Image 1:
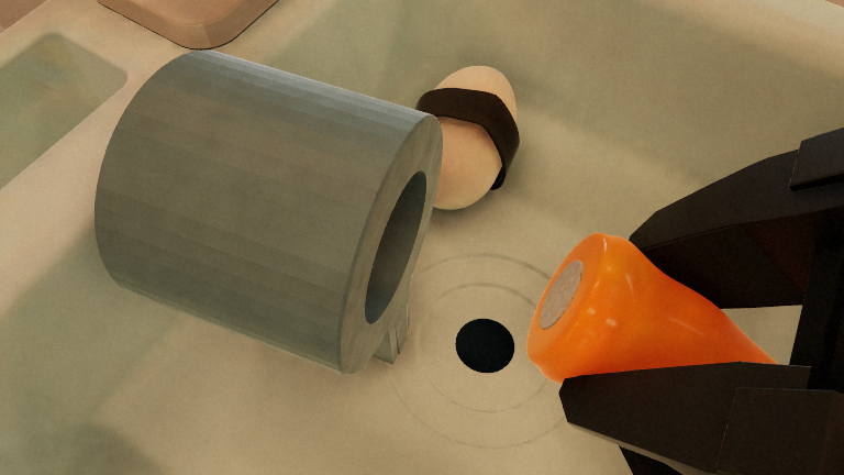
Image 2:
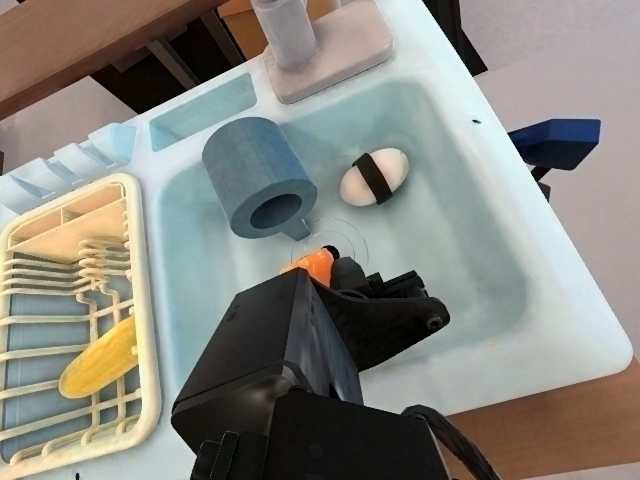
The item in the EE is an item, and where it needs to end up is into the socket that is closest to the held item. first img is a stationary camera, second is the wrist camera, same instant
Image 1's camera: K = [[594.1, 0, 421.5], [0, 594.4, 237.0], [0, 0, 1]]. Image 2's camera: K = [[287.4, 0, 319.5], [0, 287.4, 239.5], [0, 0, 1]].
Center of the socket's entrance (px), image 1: [397, 247]
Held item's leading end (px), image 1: [559, 293]
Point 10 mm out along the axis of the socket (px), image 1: [441, 262]
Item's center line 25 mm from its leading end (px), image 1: [664, 350]
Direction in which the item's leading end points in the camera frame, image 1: [-0.88, -0.48, -0.04]
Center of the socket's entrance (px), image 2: [276, 212]
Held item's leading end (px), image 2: [301, 258]
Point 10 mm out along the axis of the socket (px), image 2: [283, 225]
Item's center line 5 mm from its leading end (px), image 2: [306, 266]
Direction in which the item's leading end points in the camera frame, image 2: [-0.47, -0.88, 0.07]
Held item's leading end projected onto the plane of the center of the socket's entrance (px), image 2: [276, 210]
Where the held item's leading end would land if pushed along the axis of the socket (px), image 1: [399, 239]
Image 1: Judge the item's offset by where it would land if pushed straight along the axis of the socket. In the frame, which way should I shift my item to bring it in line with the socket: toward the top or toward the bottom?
bottom
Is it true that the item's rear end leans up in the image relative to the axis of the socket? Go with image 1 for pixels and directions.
No
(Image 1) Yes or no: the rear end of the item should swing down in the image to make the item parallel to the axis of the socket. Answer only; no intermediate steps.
No
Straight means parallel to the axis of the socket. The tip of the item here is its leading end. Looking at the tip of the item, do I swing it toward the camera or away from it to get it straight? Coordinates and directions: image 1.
Away
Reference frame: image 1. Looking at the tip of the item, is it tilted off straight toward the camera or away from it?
Toward
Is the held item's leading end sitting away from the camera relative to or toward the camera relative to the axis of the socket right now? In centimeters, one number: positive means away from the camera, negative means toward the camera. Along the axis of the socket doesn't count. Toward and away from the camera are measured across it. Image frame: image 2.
-0.21
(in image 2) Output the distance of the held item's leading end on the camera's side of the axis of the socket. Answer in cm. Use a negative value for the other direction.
0.21
